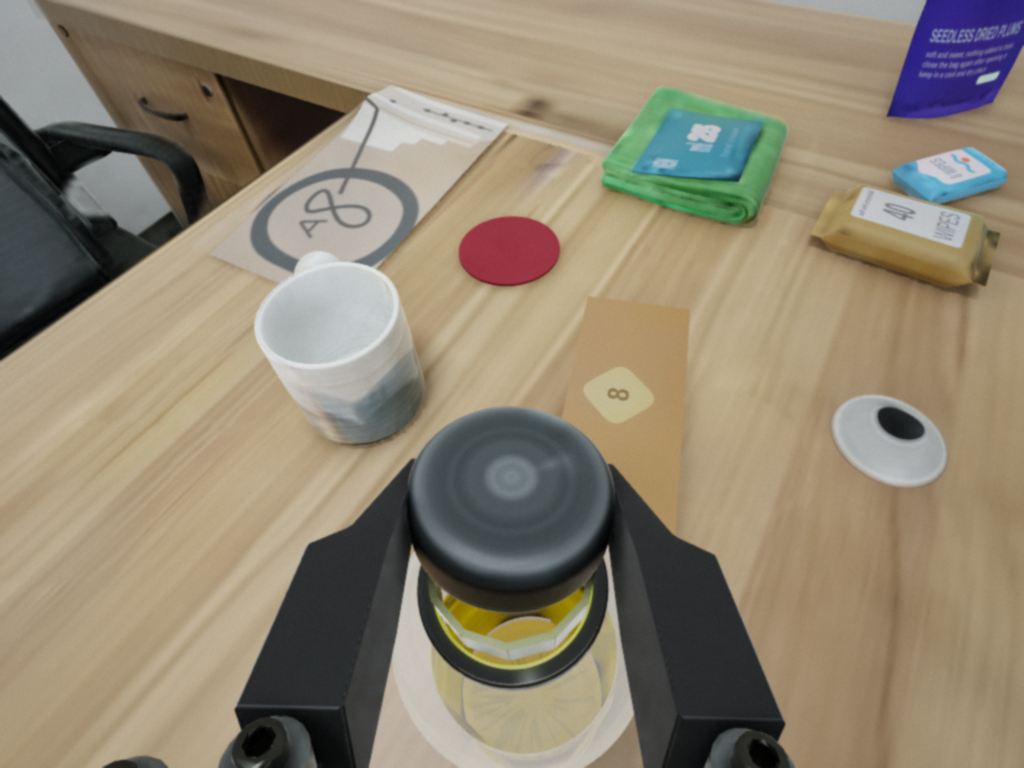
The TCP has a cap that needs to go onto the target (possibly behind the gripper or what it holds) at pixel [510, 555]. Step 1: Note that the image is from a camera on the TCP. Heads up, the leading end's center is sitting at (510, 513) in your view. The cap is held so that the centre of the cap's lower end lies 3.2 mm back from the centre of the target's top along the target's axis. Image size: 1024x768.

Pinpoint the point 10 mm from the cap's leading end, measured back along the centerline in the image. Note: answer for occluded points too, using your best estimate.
(511, 487)
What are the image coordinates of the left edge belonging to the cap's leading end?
(409, 524)
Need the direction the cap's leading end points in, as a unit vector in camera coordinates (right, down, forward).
[-0.02, 0.69, 0.72]
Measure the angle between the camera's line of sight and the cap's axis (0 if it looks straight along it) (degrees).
30
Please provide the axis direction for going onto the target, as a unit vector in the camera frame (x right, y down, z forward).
[0.05, 0.58, 0.81]
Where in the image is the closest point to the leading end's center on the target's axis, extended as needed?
(510, 550)
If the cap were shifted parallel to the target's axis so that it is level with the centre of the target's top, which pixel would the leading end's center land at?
(510, 520)
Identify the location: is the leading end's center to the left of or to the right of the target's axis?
Right
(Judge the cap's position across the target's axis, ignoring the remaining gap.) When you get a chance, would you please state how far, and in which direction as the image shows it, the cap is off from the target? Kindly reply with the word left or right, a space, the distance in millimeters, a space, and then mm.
right 1 mm
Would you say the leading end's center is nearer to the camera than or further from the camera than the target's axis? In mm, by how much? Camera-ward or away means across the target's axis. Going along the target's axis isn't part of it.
8 mm further
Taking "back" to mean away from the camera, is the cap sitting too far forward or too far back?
too far back
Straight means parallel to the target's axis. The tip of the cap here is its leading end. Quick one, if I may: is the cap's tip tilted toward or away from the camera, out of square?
Toward
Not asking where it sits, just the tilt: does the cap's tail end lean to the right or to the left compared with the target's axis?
Right
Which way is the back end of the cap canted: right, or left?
It's canted right.
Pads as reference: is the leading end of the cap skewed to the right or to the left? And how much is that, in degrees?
0 degrees
